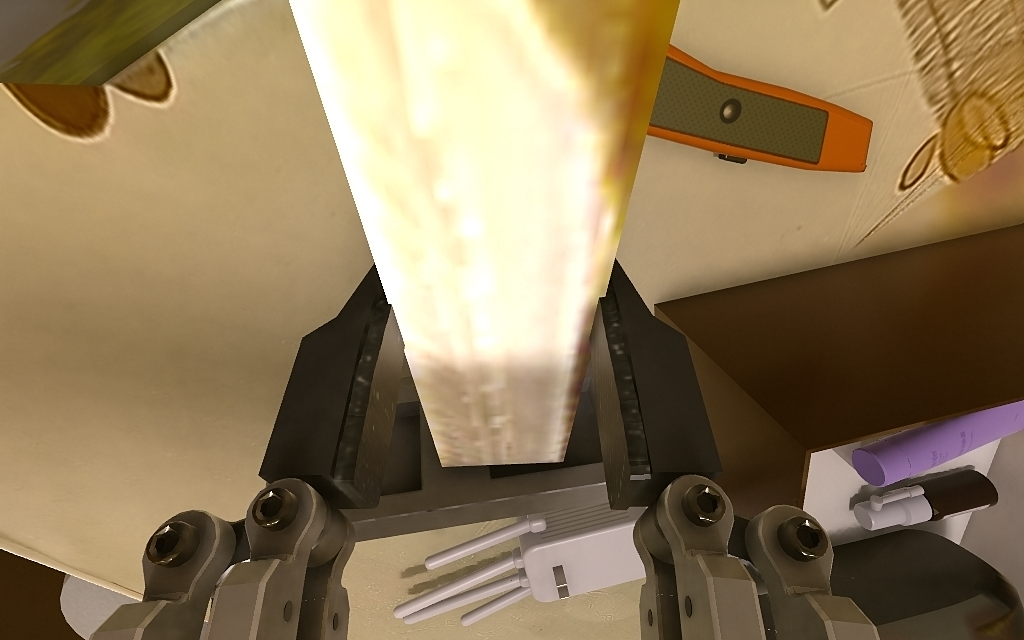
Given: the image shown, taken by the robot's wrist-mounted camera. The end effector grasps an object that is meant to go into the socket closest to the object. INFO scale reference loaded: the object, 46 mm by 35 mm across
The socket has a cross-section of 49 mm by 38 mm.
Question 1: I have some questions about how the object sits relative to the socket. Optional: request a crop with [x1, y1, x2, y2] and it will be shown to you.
[180, 0, 790, 610]
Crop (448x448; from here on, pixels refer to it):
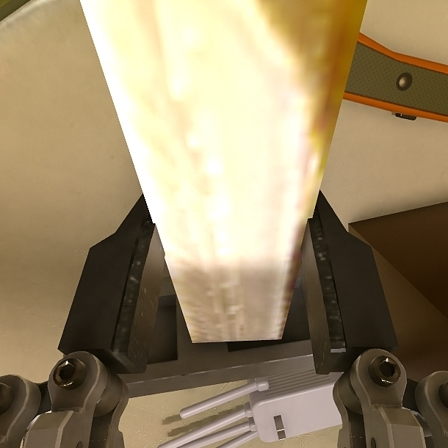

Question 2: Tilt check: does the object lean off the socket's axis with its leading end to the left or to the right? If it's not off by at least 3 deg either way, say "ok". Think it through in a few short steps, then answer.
Leading end at (236, 309)
50 mm back along its center line: (234, 259)
If it were straight, that would be at (232, 258)
The difference has a component of 2.3 px to the right
At about 2.31 px/mm, that's 2.3 / 2.31 = 1.0 mm
Its tail end leans asin(1.0 / 50) = 1° that way, so its leading end points to the left
=> ok

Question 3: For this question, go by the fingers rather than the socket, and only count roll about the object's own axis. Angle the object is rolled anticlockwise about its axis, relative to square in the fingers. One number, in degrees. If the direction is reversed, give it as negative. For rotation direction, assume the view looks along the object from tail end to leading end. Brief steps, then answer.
Across its leading end, its midline runs from (194, 311) to (277, 308)
Square in the fingers, that would run from (194, 309) to (278, 309)
So it's rolled about 2° anticlockwise
=> 2

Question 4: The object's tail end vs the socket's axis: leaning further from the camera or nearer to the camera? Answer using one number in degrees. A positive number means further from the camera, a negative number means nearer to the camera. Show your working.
If it were straight, the object would be seen about 26° from end-on
It's seen about 25° from end-on
Its tail end leans 26 - 25 = 1° nearer to the camera, so its leading end points further from the camera
=> -1

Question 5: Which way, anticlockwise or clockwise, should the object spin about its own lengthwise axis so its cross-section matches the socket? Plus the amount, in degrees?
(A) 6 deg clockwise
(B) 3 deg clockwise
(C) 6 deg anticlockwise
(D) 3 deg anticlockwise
C

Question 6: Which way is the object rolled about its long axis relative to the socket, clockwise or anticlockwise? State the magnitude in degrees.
clockwise, 6 deg
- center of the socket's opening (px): (267, 311)
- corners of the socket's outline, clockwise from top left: (220, 288), (301, 276), (319, 338), (227, 352)
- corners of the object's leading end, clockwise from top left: (195, 283), (274, 280), (281, 339), (192, 342)
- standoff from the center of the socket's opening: 3.8 mm
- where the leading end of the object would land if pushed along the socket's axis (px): (236, 312)
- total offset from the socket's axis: 17.3 mm
